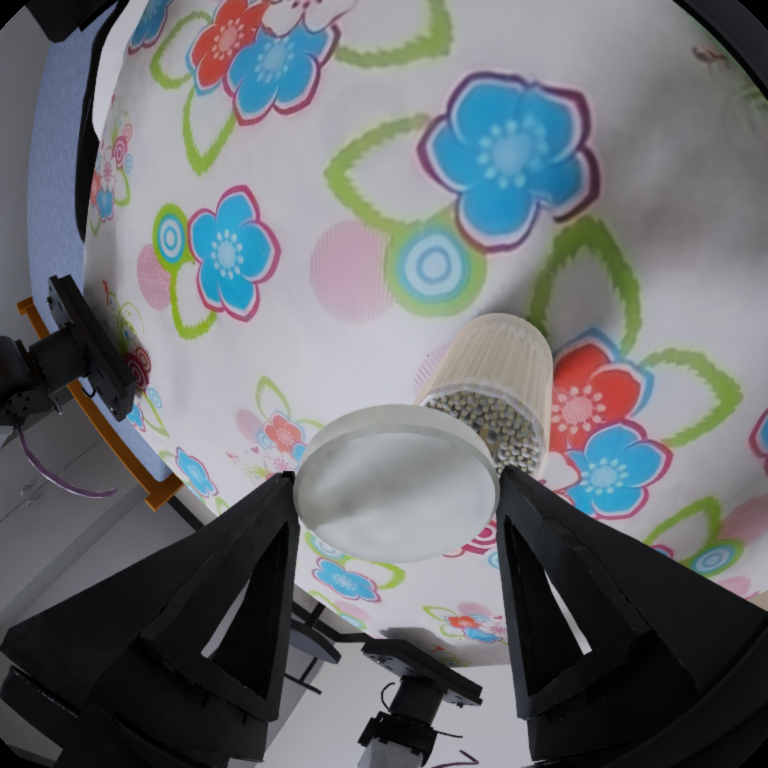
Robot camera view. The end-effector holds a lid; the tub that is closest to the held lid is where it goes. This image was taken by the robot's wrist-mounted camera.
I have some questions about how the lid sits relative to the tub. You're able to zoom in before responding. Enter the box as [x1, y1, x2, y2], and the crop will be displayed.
[180, 170, 640, 630]
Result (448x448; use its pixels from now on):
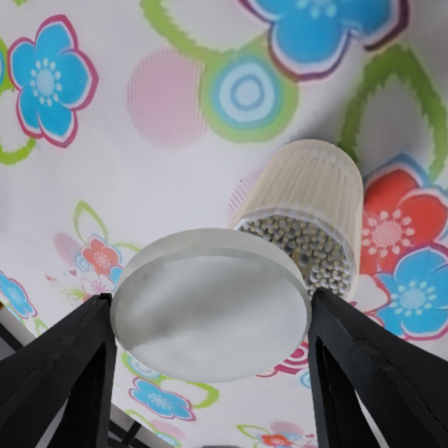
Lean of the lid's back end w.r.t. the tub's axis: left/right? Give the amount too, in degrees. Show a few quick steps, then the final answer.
Leading end at (211, 308)
10 mm back along its center line: (212, 334)
If it were straight, that would be at (197, 332)
The difference has a component of 14.2 px right
At about 3.73 px/mm, that's 14.2 / 3.73 = 3.8 mm
Its back end leans asin(3.8 / 10) = 22° that way, so its leading end points left
So: Right, 22°
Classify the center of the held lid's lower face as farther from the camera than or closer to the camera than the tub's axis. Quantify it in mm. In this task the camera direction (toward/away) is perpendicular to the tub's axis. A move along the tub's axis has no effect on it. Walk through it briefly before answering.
Leading end at (211, 308), tub at (284, 273)
Gap along the axis ≈ 32.0 mm
Pushed straight on, it lands at (245, 246)
Its miss has a component of 8.9 px closer to the camera
Scale that way ≈ 2.17 px/mm
Offset = 8.9 / 2.17 = 4.1 mm
So: Closer, 4.1 mm
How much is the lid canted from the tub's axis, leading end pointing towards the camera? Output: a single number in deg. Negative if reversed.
-7
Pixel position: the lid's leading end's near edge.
(236, 228)
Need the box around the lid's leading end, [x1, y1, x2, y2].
[116, 227, 305, 363]
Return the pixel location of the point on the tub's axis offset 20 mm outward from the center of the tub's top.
(270, 312)
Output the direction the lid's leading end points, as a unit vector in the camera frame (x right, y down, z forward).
[0.01, -0.49, 0.87]
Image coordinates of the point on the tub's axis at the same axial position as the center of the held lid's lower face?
(259, 339)
